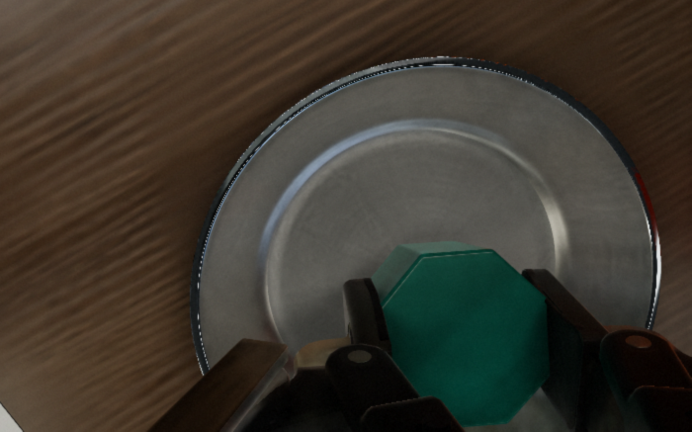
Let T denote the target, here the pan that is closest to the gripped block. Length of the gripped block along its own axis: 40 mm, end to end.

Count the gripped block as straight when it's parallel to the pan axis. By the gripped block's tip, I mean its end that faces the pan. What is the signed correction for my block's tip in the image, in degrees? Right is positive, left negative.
-5°
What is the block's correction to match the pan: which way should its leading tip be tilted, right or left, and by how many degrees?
Left, 5 degrees
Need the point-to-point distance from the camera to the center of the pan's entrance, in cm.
20.2 cm
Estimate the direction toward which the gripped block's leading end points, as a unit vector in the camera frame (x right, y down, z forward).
[-0.01, 0.02, 1.00]
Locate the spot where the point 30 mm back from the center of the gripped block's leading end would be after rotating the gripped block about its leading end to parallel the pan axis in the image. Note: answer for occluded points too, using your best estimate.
[467, 361]
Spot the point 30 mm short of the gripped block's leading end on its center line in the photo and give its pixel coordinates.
[456, 330]
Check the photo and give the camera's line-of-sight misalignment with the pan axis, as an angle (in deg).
26 deg
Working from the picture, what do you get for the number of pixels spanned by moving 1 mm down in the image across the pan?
3.3
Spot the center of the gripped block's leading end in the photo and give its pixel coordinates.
[432, 311]
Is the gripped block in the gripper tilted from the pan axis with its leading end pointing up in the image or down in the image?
Down
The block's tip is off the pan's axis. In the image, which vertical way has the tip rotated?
Down
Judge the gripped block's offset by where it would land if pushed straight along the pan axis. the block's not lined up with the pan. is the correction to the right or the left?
to the right
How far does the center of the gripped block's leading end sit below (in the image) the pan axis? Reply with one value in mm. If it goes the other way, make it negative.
0
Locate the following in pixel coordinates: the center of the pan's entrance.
[432, 300]
